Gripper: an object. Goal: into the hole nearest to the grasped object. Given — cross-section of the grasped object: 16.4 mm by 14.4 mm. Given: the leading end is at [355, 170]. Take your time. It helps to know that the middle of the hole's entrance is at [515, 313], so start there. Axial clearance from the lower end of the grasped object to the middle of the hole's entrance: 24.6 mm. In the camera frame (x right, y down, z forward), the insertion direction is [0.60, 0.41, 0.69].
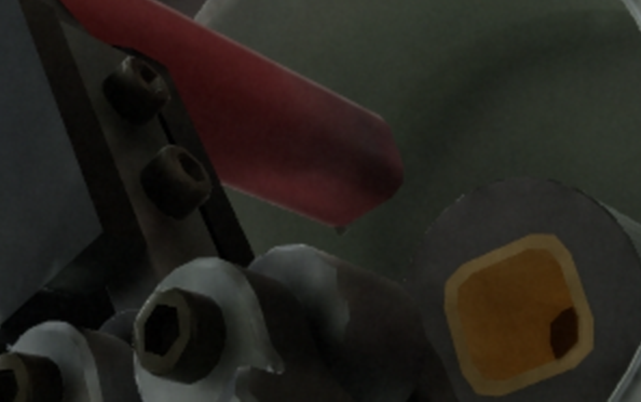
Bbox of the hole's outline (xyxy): [457, 249, 578, 379]
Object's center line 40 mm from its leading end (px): [187, 94]
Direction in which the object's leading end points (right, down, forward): [0.62, 0.41, 0.67]
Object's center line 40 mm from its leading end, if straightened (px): [193, 95]
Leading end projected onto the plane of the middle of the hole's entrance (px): [434, 207]
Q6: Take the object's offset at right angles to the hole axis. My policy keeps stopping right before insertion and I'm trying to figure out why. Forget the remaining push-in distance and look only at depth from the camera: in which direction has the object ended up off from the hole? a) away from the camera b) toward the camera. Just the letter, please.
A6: a
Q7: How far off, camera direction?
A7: 20.8 mm too far from the camera.
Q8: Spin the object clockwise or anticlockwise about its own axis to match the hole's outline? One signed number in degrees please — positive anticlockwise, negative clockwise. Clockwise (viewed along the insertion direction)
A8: -5
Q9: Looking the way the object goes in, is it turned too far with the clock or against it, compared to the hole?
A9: Against it
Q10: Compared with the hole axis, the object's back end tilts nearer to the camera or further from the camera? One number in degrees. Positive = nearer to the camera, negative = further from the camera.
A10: -2
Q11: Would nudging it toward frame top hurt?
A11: Yes
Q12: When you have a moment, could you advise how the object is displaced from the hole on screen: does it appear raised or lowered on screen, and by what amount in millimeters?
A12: Raised, 10.6 mm
